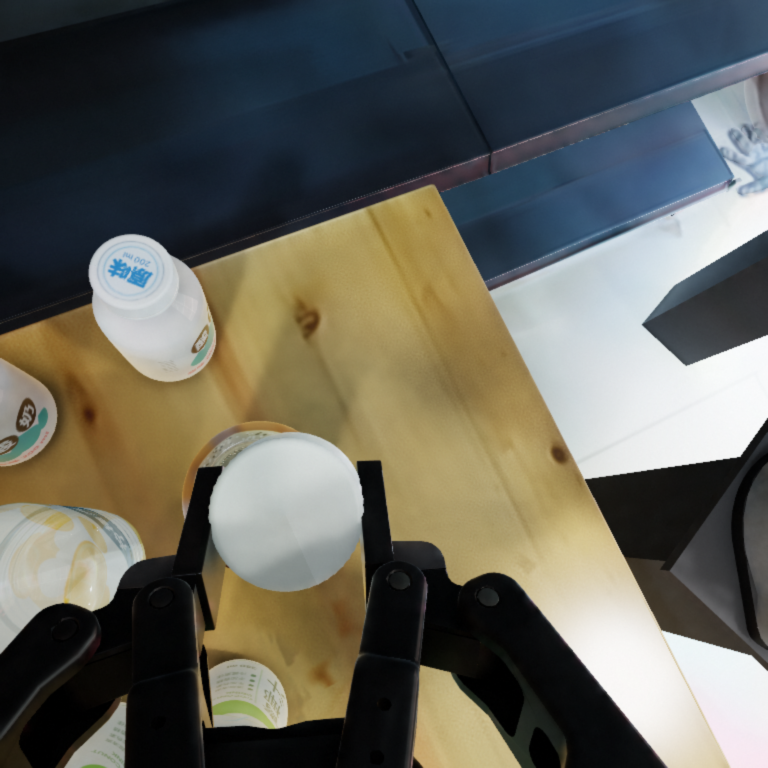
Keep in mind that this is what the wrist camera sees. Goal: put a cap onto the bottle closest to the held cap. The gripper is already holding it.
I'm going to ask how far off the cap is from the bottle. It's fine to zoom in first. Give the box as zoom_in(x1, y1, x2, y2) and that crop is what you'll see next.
zoom_in(130, 380, 450, 700)
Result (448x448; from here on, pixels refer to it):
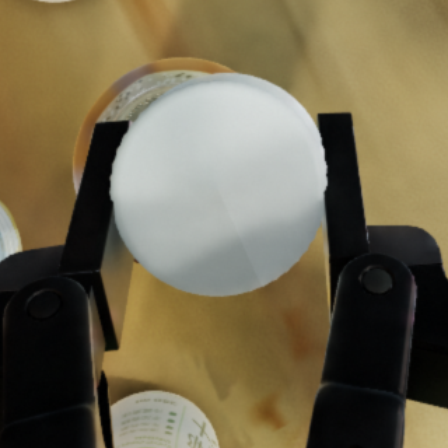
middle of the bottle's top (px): (174, 150)
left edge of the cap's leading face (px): (125, 170)
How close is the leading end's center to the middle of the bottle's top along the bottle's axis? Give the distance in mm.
Can't tell exactly from nearly end-on: about 33 to 55 mm. A look from the side would settle it.
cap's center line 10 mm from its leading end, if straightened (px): (228, 171)
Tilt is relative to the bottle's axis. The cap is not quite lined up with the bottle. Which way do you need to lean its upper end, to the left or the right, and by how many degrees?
To the right, 6.4°
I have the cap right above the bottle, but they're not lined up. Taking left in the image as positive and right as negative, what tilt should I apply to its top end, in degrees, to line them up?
-6.4°
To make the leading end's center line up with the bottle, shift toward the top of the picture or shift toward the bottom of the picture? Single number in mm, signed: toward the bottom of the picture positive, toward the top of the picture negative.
-6
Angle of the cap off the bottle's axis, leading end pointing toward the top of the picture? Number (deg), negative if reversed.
12.0
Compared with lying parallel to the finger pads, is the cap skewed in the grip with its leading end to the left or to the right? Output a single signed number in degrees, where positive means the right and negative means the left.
1.6
